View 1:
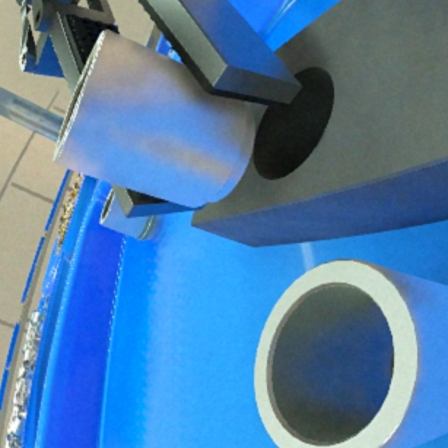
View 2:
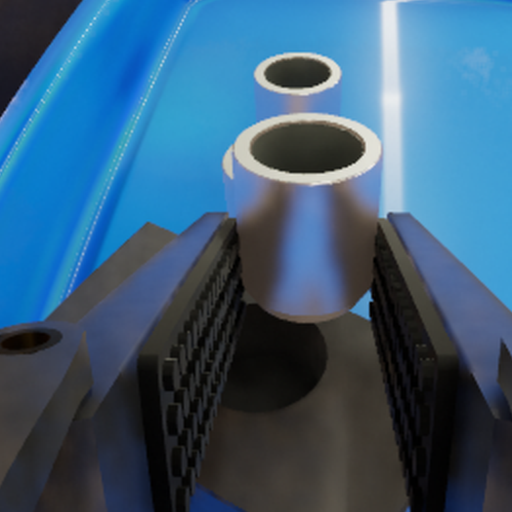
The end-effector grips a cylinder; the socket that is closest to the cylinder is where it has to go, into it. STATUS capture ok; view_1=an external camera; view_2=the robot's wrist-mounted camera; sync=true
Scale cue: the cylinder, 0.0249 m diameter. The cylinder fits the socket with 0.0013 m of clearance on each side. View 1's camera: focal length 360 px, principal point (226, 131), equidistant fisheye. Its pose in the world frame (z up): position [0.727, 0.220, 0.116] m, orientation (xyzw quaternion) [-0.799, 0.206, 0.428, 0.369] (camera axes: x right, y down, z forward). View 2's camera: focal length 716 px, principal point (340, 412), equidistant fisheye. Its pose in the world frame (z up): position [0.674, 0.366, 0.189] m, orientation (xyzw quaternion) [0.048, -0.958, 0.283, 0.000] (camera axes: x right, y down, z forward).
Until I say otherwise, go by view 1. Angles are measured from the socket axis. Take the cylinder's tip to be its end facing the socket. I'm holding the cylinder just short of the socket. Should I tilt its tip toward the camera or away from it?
Toward the camera.
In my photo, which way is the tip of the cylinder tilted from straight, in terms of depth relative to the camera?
Away from the camera
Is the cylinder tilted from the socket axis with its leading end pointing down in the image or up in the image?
up
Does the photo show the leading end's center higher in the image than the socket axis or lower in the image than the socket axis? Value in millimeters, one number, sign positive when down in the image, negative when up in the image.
12.1
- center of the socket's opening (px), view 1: (289, 121)
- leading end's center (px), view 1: (223, 152)
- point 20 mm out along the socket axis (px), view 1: (212, 78)
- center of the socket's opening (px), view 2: (258, 354)
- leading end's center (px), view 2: (307, 287)
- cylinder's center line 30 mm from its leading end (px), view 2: (307, 150)
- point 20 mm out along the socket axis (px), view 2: (251, 285)
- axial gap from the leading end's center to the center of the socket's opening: 11.7 mm
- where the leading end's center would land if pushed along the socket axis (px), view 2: (307, 325)
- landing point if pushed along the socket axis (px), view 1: (269, 173)
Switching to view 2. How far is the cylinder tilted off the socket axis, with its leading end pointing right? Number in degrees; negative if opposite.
-1
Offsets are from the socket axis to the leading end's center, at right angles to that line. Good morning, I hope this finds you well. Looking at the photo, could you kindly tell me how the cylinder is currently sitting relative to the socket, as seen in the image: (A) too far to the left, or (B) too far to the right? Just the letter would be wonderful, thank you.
B
